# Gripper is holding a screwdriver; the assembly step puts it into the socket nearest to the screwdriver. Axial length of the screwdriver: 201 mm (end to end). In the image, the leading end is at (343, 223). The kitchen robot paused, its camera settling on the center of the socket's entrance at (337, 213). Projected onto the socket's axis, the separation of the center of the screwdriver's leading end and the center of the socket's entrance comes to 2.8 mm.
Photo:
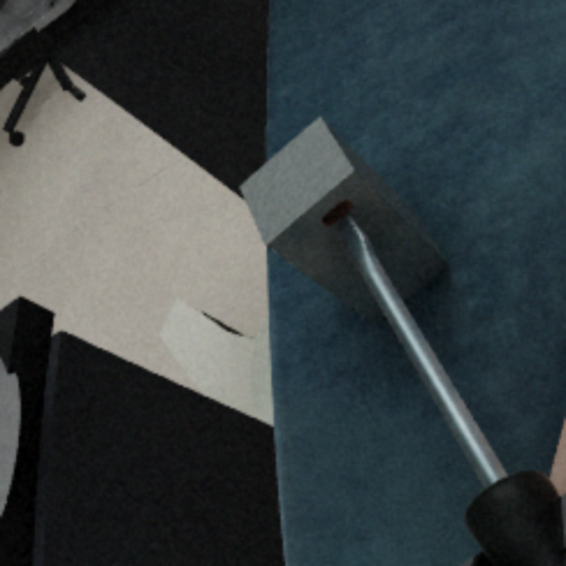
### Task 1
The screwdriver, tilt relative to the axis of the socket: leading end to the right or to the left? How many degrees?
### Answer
Left, 1°

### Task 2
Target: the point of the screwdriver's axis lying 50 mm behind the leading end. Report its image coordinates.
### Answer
(410, 335)

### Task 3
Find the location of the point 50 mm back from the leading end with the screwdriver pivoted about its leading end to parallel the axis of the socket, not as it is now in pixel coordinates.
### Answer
(408, 337)

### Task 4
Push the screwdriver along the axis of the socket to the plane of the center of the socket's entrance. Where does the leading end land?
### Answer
(340, 217)
